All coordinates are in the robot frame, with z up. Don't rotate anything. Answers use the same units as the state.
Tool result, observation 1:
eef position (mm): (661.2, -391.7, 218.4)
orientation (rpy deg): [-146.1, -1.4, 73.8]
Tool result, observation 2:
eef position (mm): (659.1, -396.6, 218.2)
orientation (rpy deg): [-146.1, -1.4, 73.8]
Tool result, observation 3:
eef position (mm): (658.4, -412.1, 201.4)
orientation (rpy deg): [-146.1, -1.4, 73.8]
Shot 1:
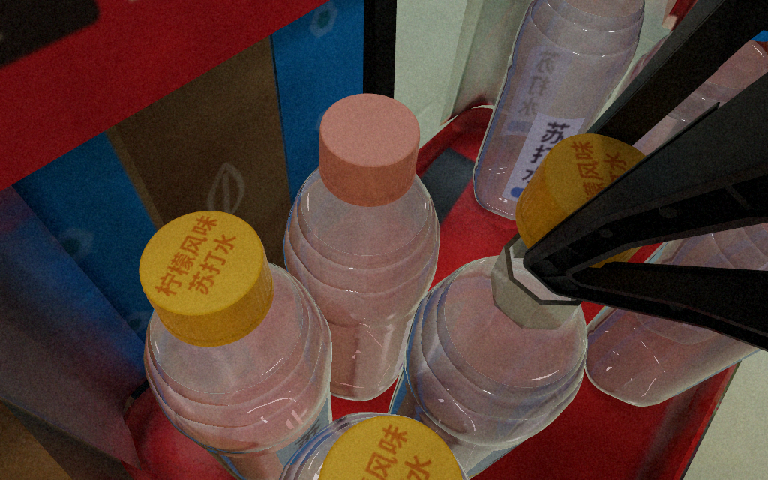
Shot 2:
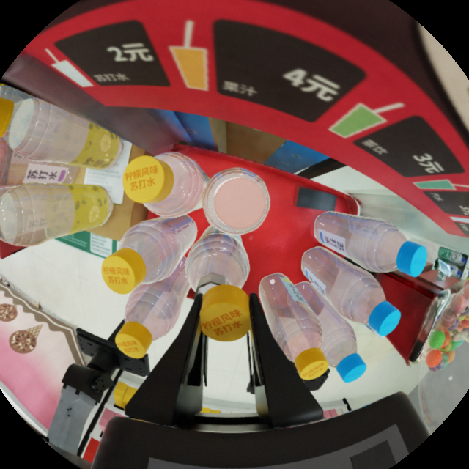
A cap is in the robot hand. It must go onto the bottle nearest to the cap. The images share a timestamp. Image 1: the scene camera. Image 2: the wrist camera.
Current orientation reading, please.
[-146.1, -1.4, 73.8]
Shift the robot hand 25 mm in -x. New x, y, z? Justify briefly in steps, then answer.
Now at (658.4, -412.1, 201.4)
Move by (-25.0, 0.0, 0.0)
x: 658.4 - 25.0 = 633.4
y: -412.1 + 0.0 = -412.1
z: 201.4 + 0.0 = 201.4
Answer: (633.4, -412.1, 201.4)
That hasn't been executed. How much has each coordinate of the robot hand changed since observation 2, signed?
(-0.7, -15.5, -16.8)
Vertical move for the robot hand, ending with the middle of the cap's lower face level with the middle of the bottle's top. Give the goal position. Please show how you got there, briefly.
Now at (658.4, -412.1, 201.4)
Move by (0.0, 0.0, -7.4)
x: 658.4 + 0.0 = 658.4
y: -412.1 + 0.0 = -412.1
z: 201.4 - 7.4 = 194.0
Answer: (658.4, -412.1, 194.0)
